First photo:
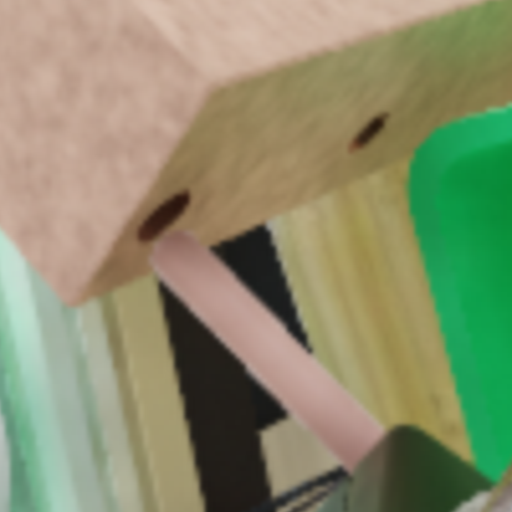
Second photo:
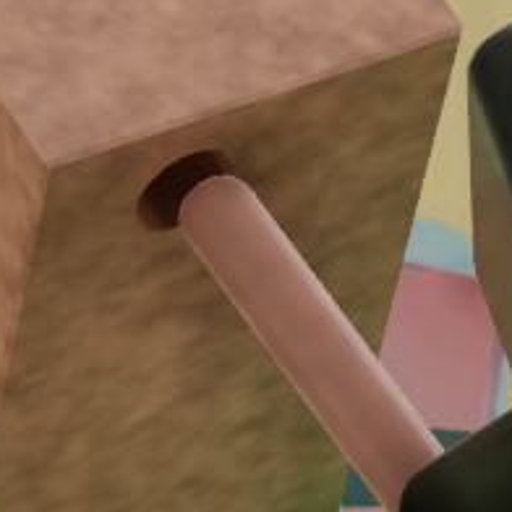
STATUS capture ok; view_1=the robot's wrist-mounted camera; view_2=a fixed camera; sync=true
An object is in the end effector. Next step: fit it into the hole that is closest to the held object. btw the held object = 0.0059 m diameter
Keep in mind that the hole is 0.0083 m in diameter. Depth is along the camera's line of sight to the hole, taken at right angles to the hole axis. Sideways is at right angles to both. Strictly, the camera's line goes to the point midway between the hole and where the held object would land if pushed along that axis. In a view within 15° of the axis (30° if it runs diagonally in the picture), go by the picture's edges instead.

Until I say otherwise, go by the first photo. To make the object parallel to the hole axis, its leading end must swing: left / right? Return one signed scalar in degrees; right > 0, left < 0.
+1
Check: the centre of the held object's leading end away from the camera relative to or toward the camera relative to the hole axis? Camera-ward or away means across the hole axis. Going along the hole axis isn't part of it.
toward
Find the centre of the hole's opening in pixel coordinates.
(163, 217)
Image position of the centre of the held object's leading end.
(163, 241)
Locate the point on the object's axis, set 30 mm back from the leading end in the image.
(347, 431)
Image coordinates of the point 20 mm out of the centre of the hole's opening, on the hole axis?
(281, 342)
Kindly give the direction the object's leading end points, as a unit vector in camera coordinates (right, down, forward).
[-0.68, -0.65, 0.35]
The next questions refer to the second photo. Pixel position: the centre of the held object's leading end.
(203, 193)
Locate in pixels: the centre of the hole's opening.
(185, 190)
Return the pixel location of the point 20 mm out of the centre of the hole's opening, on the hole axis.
(319, 382)
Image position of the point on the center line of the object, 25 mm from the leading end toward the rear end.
(380, 433)
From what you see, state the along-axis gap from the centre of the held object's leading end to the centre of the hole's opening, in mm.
3 mm
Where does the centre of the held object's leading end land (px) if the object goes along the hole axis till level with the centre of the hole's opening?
(186, 168)
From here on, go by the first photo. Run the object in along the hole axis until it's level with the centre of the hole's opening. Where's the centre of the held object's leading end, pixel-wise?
(148, 225)
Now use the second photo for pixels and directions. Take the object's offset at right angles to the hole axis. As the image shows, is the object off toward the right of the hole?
Yes
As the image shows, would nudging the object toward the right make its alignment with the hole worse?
Yes
